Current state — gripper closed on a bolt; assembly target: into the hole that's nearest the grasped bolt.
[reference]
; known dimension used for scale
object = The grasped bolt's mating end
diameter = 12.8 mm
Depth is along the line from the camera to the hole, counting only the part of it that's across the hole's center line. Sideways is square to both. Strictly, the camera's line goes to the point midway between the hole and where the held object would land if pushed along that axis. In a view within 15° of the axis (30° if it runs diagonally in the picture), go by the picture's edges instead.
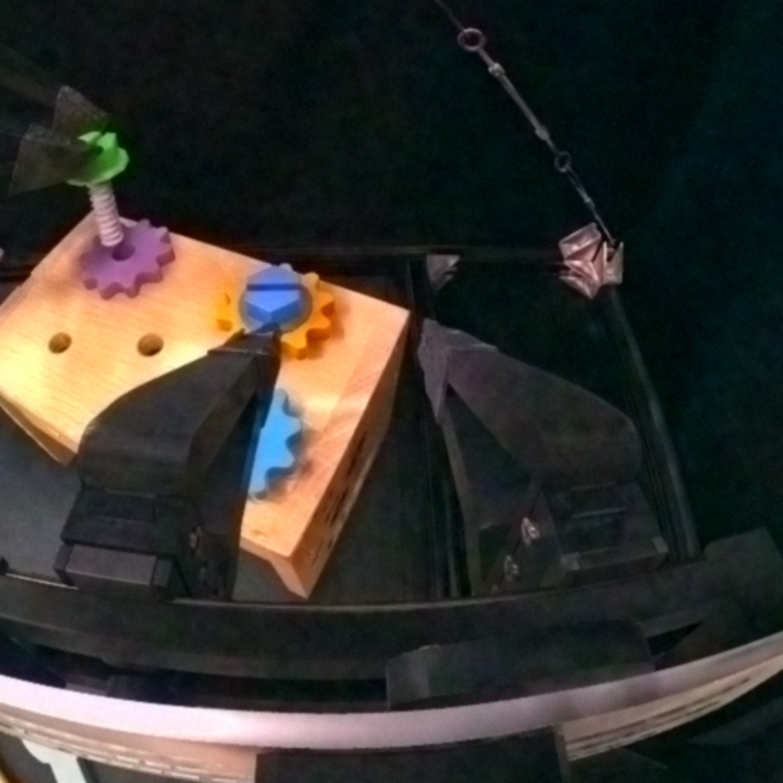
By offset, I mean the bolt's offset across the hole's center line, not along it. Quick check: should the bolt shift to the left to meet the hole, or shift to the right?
It should shift to the right.
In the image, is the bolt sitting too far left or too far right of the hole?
Left
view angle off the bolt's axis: 54°
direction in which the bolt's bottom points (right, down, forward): [-0.07, 0.66, 0.75]
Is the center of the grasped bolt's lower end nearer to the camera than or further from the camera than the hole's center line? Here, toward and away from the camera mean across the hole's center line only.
further
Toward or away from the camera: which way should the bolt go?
Toward the camera
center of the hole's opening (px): x=123, y=252
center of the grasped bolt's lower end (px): x=111, y=242
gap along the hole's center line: 5.2 mm
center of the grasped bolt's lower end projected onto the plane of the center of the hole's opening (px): x=114, y=249
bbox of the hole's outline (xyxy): [111, 243, 135, 260]
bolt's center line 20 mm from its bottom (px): x=104, y=211
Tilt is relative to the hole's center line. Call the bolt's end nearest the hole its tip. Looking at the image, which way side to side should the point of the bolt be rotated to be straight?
Right
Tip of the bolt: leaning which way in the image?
Left
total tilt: 6°
